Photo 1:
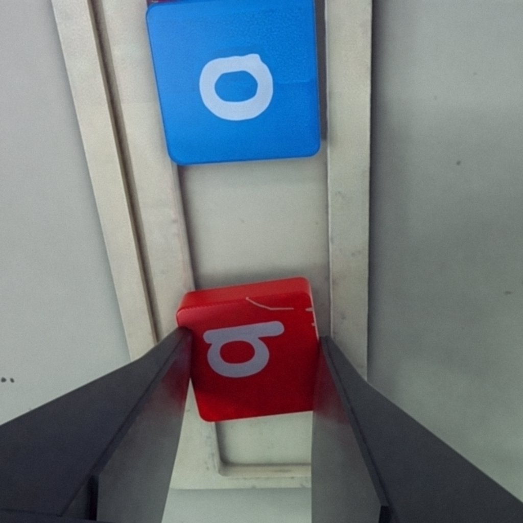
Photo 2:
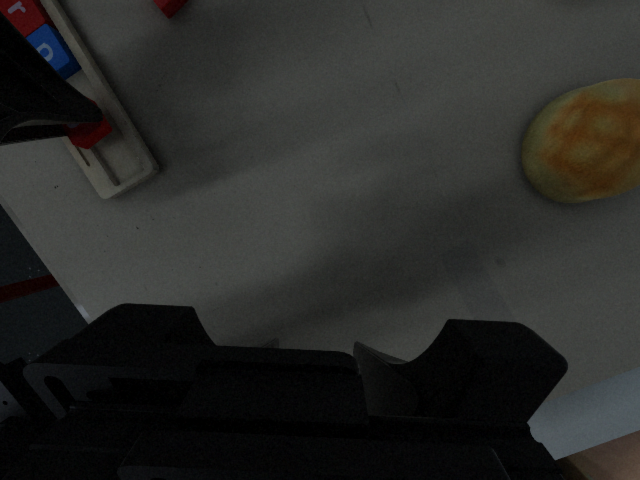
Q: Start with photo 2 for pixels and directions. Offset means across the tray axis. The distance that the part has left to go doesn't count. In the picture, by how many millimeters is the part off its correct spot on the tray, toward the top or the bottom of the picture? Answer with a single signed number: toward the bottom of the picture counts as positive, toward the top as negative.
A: +1.6 mm
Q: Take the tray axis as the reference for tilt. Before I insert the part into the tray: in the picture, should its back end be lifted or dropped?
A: Dropped
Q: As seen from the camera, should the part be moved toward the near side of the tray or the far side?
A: near
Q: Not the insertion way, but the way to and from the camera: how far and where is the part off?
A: 1.4 mm too far from the camera
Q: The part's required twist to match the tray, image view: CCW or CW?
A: CW
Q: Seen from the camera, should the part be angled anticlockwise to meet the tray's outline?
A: No
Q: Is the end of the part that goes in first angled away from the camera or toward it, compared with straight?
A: toward
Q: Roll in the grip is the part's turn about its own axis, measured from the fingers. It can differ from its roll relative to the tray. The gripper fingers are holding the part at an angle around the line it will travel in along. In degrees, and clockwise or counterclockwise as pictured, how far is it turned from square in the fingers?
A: 15 degrees, counterclockwise
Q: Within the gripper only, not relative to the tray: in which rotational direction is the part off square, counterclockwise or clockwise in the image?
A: Counterclockwise
